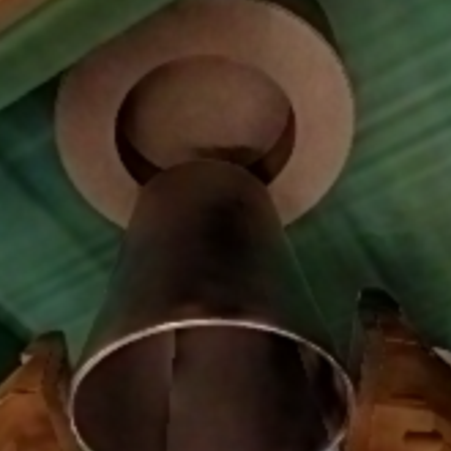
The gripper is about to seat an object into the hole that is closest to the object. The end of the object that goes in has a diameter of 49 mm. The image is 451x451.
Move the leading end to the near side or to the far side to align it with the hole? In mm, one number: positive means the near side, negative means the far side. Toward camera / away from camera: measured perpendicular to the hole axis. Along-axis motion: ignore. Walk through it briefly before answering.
Leading end at (203, 213), hole at (205, 137)
Gap along the axis ≈ 5.4 mm
Pushed straight in, it lands at (203, 202)
Its miss has a component of 65.2 px to the far side
Scale that way ≈ 2.61 px/mm
Offset = 65.2 / 2.61 = 25.0 mm
Answer: 25.0
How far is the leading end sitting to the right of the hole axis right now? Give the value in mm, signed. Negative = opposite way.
-1.9
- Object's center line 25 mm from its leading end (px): (205, 268)
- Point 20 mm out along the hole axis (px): (208, 177)
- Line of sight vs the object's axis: 40°
